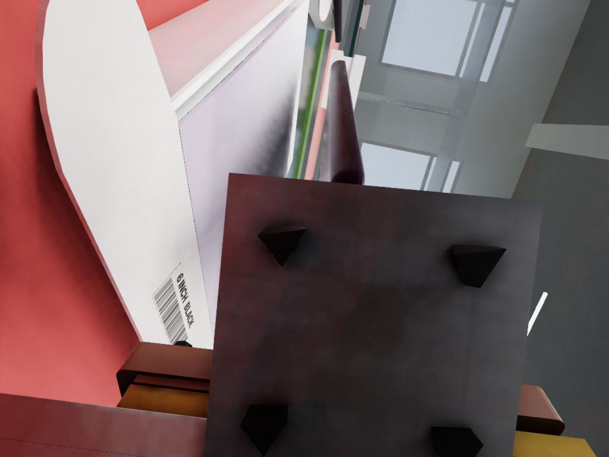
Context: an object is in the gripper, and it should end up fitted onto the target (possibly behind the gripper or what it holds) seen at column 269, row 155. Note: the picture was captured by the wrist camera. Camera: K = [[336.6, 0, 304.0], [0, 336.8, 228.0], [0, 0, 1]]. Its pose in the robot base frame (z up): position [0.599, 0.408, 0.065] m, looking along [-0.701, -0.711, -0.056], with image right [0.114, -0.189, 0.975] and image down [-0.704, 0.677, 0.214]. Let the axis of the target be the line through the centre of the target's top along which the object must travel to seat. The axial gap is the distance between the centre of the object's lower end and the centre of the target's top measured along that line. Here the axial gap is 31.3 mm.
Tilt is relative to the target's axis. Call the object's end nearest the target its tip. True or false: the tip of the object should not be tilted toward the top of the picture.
False
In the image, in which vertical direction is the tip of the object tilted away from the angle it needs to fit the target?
Down
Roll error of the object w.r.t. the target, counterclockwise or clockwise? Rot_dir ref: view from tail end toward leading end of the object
clockwise
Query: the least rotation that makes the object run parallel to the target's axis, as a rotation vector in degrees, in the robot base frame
[-7, -3, 0]
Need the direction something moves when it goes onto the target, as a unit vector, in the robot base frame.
[0.00, 0.00, -1.00]
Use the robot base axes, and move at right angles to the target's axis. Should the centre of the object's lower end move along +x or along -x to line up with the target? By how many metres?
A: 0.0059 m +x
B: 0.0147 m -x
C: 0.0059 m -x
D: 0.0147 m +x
D
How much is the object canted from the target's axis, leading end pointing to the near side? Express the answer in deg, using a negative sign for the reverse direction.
3
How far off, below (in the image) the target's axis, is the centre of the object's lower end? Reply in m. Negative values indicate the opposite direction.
0.0197
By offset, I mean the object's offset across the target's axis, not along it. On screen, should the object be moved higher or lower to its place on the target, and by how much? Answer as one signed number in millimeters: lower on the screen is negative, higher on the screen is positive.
+19.7 mm
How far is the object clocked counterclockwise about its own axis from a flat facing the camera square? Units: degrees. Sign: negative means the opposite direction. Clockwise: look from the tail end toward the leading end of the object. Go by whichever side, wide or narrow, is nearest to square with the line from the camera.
32
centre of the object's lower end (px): (319, 204)
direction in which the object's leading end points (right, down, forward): [-1.00, -0.09, 0.01]
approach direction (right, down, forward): [-0.98, -0.21, 0.06]
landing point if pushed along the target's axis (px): (261, 192)
